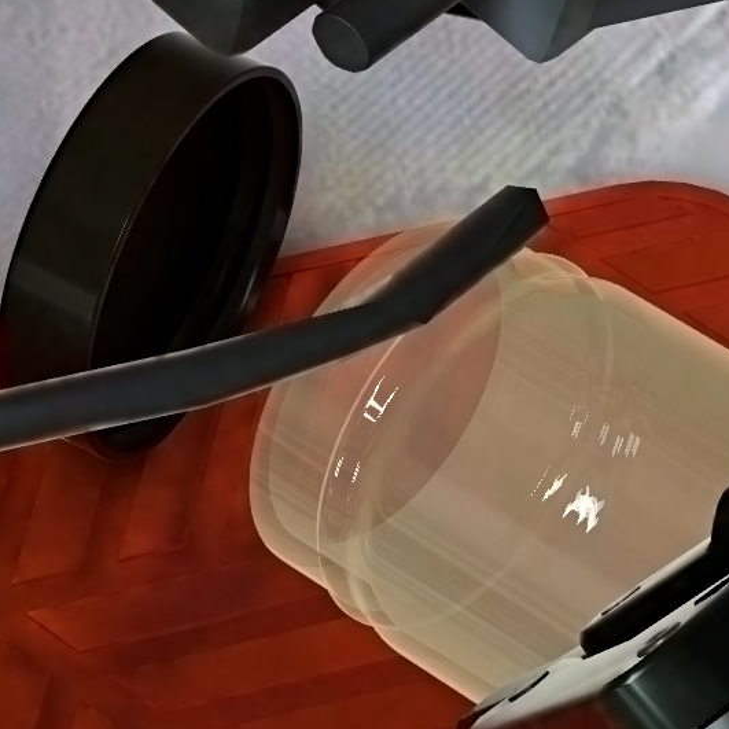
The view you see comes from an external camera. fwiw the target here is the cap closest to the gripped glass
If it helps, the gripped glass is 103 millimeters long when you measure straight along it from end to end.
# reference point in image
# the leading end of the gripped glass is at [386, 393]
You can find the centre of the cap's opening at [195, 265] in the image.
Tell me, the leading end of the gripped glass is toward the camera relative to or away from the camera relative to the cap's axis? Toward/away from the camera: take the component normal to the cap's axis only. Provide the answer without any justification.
Toward
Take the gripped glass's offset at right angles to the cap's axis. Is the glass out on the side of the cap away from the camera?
No
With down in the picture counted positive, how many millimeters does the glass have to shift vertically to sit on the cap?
-5 mm
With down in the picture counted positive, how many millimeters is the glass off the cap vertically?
5 mm
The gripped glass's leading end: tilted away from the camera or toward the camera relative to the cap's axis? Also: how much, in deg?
Away, 13°
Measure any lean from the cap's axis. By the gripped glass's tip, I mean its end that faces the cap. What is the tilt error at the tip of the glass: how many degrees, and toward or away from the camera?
13° away from the camera
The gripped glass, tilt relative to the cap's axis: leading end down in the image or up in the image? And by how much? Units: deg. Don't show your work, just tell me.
Up, 7°
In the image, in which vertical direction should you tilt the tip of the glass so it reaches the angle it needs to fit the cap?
Down
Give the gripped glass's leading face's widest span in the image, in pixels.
392 px
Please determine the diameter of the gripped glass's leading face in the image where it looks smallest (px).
203 px
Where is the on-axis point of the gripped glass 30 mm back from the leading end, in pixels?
[583, 515]
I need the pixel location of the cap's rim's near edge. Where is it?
[126, 234]
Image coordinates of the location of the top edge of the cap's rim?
[277, 77]
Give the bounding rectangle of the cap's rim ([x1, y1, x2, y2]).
[89, 76, 297, 451]
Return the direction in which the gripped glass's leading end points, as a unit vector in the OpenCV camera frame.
[-0.72, -0.44, 0.54]
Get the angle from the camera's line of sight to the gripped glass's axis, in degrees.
59°
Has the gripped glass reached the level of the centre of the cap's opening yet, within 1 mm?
No
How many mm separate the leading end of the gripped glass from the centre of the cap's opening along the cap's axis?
28 mm
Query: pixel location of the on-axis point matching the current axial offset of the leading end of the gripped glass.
[409, 358]
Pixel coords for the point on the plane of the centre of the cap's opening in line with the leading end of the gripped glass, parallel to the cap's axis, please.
[172, 298]
